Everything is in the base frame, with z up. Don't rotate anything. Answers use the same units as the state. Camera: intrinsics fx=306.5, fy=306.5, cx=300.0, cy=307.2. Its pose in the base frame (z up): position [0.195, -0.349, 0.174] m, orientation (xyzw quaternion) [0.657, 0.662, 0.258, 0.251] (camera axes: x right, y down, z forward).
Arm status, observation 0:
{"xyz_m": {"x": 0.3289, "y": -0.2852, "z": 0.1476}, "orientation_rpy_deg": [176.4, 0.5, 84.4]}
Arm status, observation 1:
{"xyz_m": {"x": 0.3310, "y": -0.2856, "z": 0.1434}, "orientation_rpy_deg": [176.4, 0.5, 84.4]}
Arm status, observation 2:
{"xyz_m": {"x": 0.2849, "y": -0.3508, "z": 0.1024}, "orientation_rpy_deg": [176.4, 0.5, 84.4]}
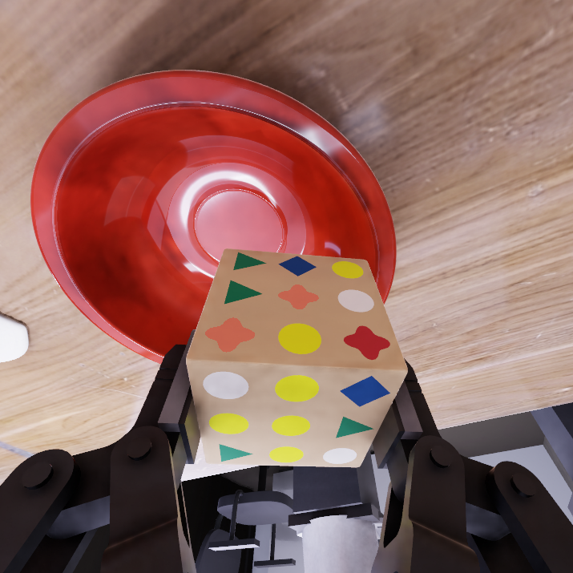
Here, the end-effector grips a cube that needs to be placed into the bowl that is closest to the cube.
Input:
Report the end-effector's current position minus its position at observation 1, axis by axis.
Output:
{"x": -0.0461, "y": -0.0652, "z": -0.0410}
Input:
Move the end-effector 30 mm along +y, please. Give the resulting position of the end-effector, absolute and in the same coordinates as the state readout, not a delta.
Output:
{"x": 0.2849, "y": -0.3208, "z": 0.1024}
